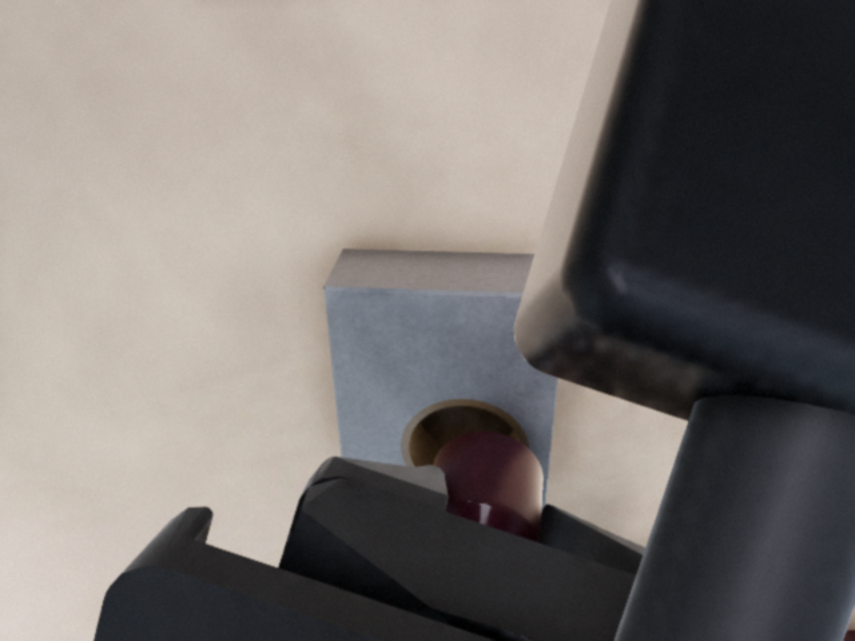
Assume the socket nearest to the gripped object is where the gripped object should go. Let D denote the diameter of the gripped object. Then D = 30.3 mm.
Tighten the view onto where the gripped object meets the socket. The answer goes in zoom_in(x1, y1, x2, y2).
zoom_in(370, 330, 640, 600)
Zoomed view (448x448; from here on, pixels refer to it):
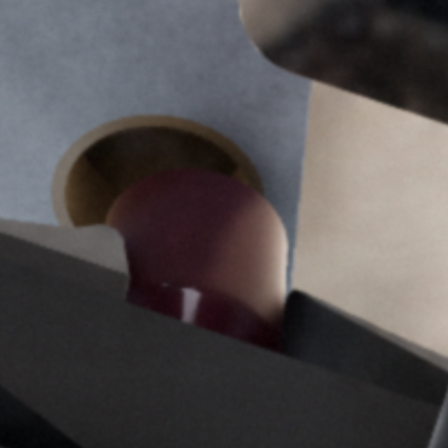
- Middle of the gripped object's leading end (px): (194, 240)
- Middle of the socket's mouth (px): (156, 201)
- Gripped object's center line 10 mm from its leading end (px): (189, 282)
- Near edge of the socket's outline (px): (160, 126)
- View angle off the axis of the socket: 41°
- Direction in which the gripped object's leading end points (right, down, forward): [0.16, -0.47, 0.87]
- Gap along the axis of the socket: 6 mm
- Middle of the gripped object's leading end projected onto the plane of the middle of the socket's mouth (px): (195, 216)

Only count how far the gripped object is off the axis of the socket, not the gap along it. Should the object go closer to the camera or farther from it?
Closer

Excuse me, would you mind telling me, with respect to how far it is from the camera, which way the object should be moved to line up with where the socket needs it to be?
Nearer the camera

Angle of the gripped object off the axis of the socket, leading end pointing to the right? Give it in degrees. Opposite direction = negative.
+4

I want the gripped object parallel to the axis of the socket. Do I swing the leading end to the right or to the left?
Left

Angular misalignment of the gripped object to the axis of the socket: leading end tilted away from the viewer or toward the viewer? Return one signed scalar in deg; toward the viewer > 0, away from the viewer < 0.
-2
